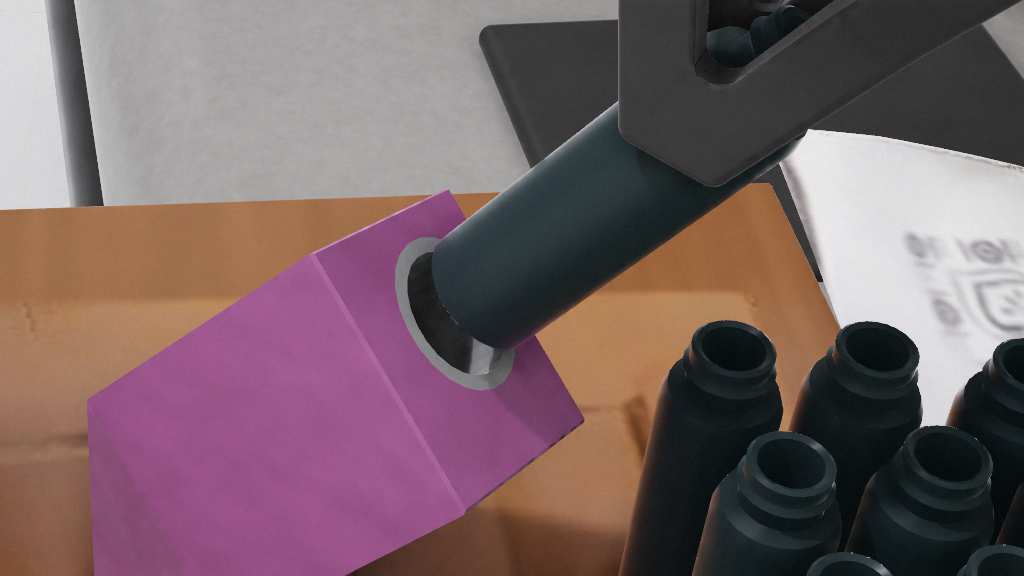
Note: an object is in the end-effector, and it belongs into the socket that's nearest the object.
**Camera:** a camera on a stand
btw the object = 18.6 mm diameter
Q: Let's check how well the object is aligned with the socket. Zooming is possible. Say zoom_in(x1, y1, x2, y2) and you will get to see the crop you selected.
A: zoom_in(300, 70, 700, 470)
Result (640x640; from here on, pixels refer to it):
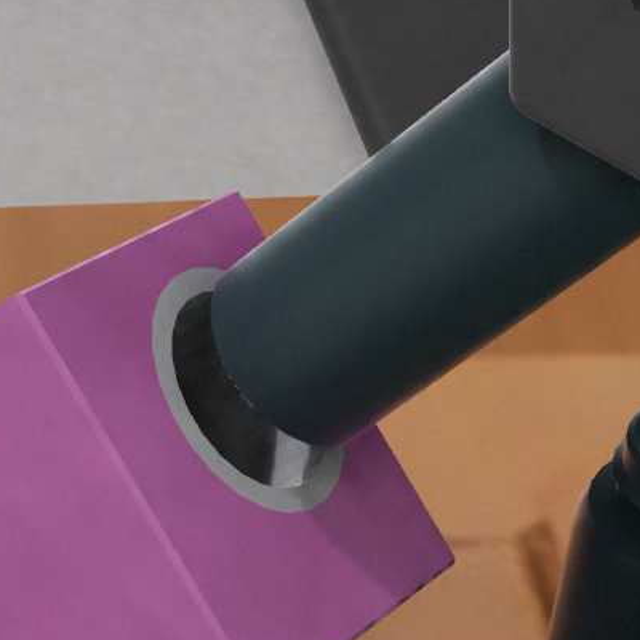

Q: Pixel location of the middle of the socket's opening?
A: [250, 388]

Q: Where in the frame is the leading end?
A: [286, 357]

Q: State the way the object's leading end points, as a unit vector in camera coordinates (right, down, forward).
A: [-0.65, 0.48, 0.59]

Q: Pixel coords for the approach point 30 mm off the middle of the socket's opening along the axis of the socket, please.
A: [500, 240]

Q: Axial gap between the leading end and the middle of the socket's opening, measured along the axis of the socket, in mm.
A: 5 mm

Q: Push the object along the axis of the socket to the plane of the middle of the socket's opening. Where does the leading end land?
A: [246, 381]

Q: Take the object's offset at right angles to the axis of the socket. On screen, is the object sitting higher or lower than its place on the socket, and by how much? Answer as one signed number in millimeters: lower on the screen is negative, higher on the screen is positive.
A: +1 mm

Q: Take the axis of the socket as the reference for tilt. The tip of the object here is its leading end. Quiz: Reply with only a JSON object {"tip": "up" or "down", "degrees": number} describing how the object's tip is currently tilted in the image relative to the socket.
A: {"tip": "down", "degrees": 5}

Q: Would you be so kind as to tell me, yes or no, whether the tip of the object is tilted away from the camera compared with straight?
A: Yes
